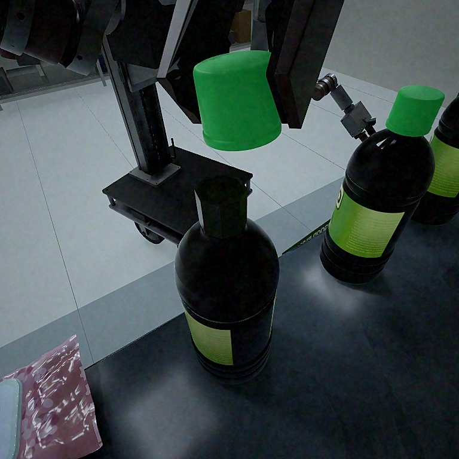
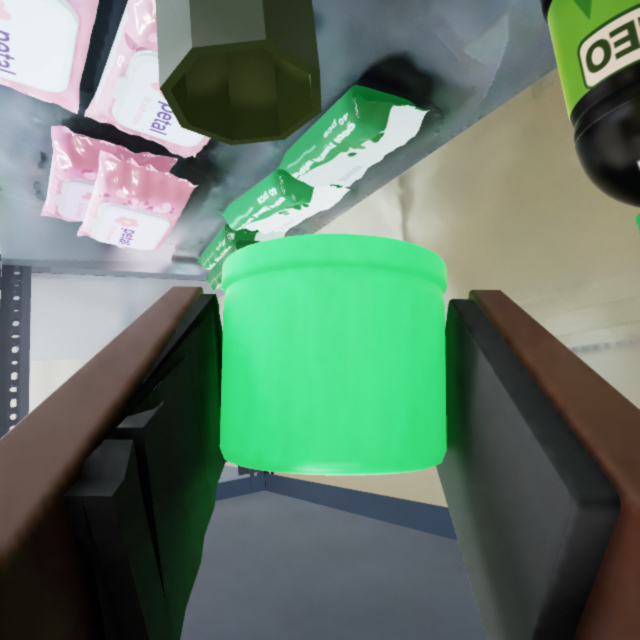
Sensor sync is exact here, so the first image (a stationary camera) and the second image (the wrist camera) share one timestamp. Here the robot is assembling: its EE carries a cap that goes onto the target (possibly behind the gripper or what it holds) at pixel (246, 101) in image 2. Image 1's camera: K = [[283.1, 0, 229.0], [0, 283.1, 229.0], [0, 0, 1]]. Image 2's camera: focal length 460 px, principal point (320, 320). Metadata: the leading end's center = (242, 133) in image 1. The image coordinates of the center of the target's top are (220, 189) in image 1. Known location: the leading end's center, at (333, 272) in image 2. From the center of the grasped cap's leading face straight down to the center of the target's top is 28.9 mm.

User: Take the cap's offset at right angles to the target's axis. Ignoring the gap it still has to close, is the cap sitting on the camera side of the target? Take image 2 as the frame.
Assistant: Yes
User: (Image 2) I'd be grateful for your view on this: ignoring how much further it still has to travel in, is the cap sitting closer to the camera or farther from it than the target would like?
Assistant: closer
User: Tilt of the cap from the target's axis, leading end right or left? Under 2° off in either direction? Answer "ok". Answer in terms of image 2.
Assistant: right
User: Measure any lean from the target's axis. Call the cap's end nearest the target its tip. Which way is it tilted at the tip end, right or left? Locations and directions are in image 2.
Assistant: right
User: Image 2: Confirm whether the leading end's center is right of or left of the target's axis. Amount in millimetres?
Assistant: right, 10 mm
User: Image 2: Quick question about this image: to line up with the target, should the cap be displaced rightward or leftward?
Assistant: It should be displaced leftward.
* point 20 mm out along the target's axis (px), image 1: (217, 151)
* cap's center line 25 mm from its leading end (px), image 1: (234, 60)
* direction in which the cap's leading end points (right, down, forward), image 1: [0.13, 0.73, 0.67]
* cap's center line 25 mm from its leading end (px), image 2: (332, 459)
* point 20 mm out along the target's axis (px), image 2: (257, 225)
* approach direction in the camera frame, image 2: [-0.10, -0.98, 0.17]
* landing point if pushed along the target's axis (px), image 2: (312, 86)
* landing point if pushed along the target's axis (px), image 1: (242, 191)
